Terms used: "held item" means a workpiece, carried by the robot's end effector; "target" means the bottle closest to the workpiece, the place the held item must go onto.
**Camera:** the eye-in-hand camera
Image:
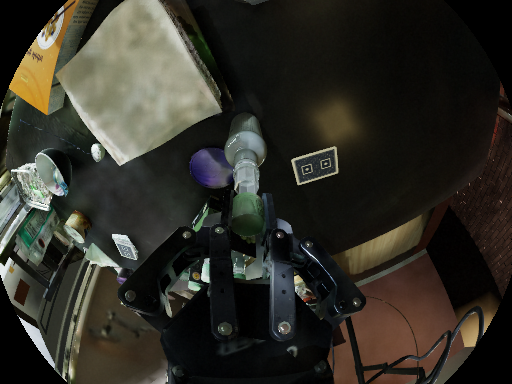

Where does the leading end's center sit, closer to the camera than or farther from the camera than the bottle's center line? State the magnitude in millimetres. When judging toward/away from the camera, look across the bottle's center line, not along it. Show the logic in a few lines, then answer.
Leading end at (247, 204), bottle at (246, 188)
Gap along the axis ≈ 15.3 mm
Pushed straight on, it lands at (246, 192)
Its miss has a component of 3.5 px farther from the camera
Scale that way ≈ 0.92 px/mm
Offset = 3.5 / 0.92 = 3.8 mm
Final answer: farther, 3.8 mm

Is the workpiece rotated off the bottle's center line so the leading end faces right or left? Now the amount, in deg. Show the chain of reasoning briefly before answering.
Leading end at (247, 204)
20 mm back along its center line: (247, 223)
If it were straight, that would be at (247, 223)
The difference has a component of 0.3 px left
At about 1.41 px/mm, that's 0.3 / 1.41 = 0.2 mm
Its rear end leans asin(0.2 / 20) = 1° that way, so its leading end points right
Final answer: right, 1°

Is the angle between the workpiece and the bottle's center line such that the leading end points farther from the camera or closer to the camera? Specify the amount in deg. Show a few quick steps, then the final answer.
Leading end at (247, 204)
20 mm back along its center line: (247, 223)
If it were straight, that would be at (247, 223)
The difference has a component of 0.2 px closer to the camera
At about 0.92 px/mm, that's 0.2 / 0.92 = 0.2 mm
Its rear end leans asin(0.2 / 20) = 1° that way, so its leading end points farther from the camera
Final answer: farther, 1°
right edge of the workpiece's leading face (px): (263, 203)
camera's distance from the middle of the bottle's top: 15.5 cm
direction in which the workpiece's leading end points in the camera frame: [-0.05, -0.63, 0.78]
